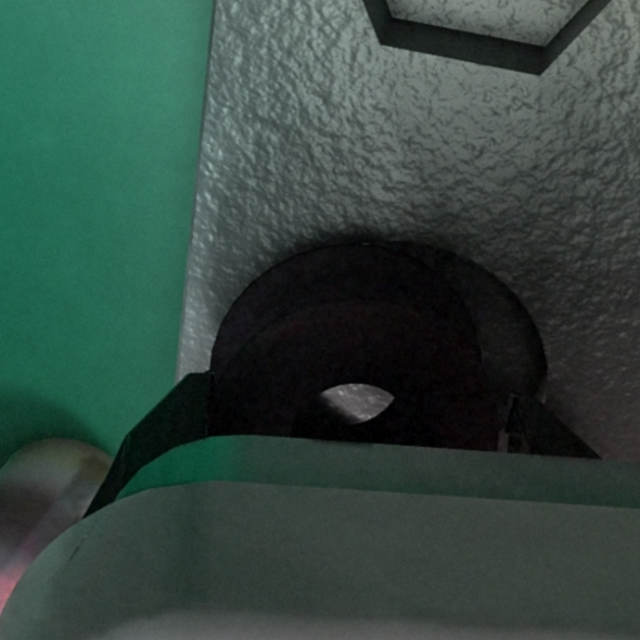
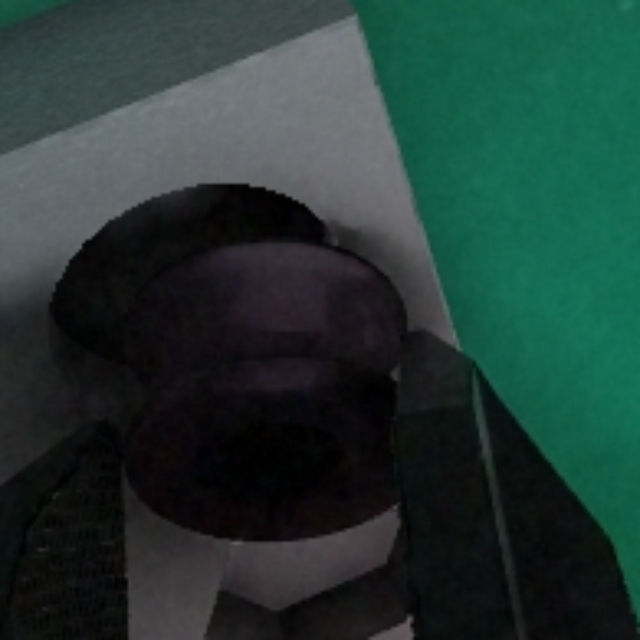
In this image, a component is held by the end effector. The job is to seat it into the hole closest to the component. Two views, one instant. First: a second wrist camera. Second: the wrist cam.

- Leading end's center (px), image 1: (345, 373)
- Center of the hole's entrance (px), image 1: (400, 374)
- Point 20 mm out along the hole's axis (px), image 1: (375, 468)
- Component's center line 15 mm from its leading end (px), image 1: (355, 435)
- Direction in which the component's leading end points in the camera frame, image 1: [-0.08, -0.39, 0.92]
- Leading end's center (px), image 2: (265, 331)
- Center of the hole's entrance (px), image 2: (201, 310)
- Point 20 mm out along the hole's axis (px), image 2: (239, 443)
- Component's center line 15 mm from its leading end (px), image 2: (273, 450)
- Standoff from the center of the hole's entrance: 5 mm
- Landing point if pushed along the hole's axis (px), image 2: (255, 300)
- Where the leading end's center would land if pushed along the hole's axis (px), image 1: (352, 351)
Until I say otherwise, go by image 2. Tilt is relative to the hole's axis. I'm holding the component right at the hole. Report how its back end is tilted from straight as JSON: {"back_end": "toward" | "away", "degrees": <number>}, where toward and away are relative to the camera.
{"back_end": "away", "degrees": 7}
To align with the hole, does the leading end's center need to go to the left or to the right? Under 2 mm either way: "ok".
Left
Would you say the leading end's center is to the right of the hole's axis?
Yes
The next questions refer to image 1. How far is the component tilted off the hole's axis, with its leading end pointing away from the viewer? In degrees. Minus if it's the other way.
8
